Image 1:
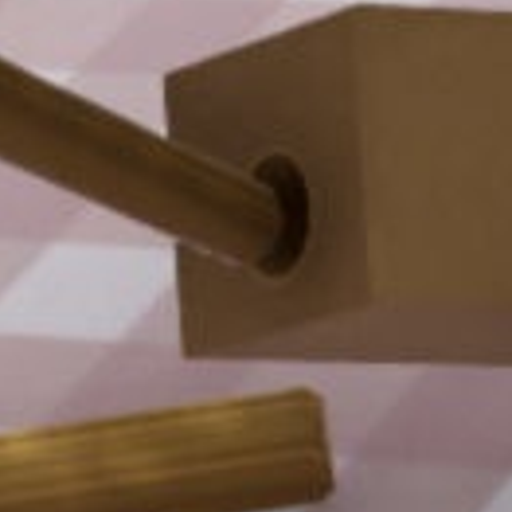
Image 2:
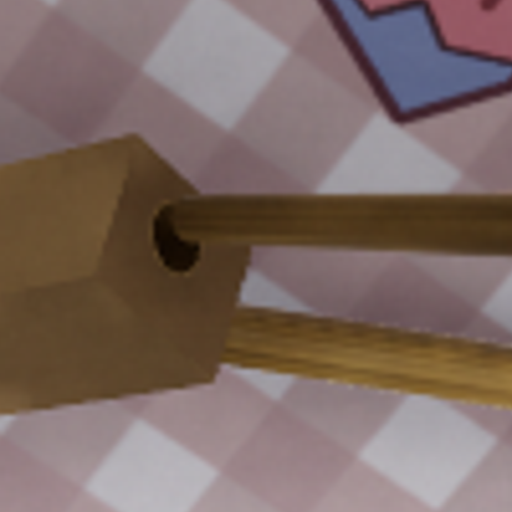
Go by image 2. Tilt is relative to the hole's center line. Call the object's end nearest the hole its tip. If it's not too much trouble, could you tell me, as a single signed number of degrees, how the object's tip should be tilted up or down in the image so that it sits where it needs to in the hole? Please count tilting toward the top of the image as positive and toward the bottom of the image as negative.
-7.2°

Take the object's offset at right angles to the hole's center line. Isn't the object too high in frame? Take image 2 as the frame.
Yes

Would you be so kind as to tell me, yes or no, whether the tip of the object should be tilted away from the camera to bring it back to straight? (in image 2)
No

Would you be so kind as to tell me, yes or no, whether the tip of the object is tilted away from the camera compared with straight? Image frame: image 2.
Yes

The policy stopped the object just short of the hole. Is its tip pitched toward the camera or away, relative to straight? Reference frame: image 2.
Its tip is pitched away from the camera.
